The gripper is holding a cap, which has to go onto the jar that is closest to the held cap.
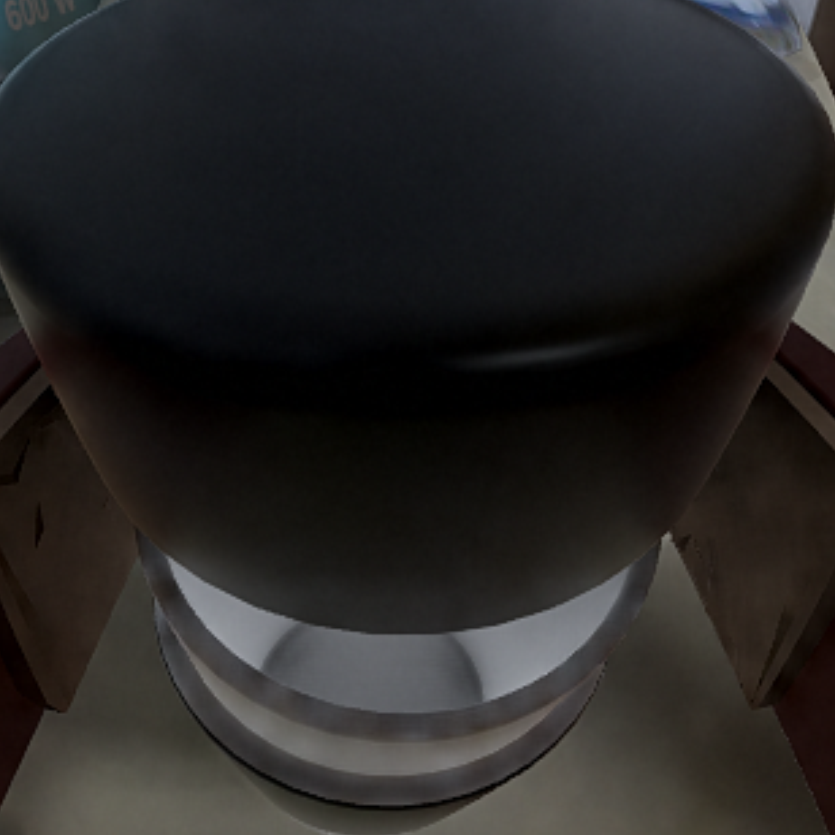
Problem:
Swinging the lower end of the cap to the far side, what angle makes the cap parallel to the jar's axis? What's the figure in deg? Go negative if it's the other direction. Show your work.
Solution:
Lower end at [404, 318]
20 mm back along its center line: [406, 74]
If it were straight, that would be at [427, 74]
The difference has a component of 1.4 px to the near side
At about 6.71 px/mm, that's 1.4 / 6.71 = 0.2 mm
Its rear end leans asin(0.2 / 20) = 1° that way, so its lower end points to the far side
So: -1

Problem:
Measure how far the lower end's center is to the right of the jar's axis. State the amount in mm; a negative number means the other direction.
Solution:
-1.2

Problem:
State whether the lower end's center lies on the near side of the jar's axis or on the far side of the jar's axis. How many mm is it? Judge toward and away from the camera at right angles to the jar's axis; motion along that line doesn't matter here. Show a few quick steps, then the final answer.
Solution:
Lower end at [404, 318], jar at [403, 468]
Gap along the axis ≈ 8.2 mm
Pushed straight on, it lands at [397, 386]
Its miss has a component of 80.6 px to the far side
Scale that way ≈ 9.8 px/mm
Offset = 80.6 / 9.8 = 8.2 mm
So: Far side, 8.2 mm

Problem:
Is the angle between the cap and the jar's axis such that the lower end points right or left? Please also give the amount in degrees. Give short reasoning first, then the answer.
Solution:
Lower end at [404, 318]
20 mm back along its center line: [406, 74]
If it were straight, that would be at [427, 74]
The difference has a component of 21.5 px left
At about 16.75 px/mm, that's 21.5 / 16.75 = 1.3 mm
Its rear end leans asin(1.3 / 20) = 4° that way, so its lower end points right
So: Right, 4 deg
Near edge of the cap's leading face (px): [363, 637]
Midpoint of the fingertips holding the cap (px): [407, 362]
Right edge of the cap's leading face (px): [718, 330]
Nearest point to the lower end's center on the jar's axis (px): [412, 403]
